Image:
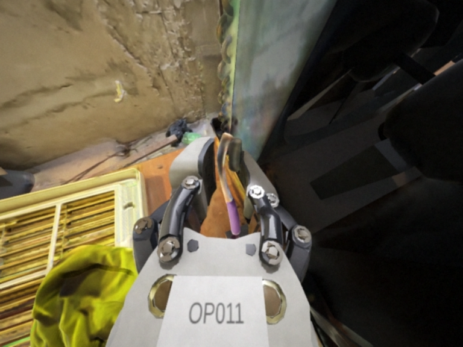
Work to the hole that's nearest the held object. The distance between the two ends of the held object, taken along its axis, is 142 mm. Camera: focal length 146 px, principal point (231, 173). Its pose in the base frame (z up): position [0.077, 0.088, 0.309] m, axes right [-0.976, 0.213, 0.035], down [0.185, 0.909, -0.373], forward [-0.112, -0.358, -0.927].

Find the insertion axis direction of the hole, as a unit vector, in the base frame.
[0.00, 0.50, -0.86]

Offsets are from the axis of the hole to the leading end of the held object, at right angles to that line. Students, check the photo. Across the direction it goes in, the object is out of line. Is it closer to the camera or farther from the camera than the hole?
Farther

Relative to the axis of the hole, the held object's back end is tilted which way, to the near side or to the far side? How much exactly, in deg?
Far side, 1°

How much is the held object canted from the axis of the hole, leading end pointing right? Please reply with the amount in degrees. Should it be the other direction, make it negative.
0

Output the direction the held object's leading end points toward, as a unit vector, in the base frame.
[0.00, 0.52, -0.85]

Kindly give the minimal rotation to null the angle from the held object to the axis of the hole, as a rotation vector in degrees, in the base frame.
[-1, 0, 0]

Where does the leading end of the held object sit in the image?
(235, 230)

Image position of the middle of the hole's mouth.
(235, 238)

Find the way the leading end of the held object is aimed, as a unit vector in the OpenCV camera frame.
[0.08, 0.79, 0.60]

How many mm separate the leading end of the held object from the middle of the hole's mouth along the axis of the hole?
Hard to tell from this far: about 5 to 29 mm. A closer look would help.

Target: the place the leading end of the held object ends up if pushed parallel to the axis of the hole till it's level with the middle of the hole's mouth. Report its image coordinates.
(236, 235)
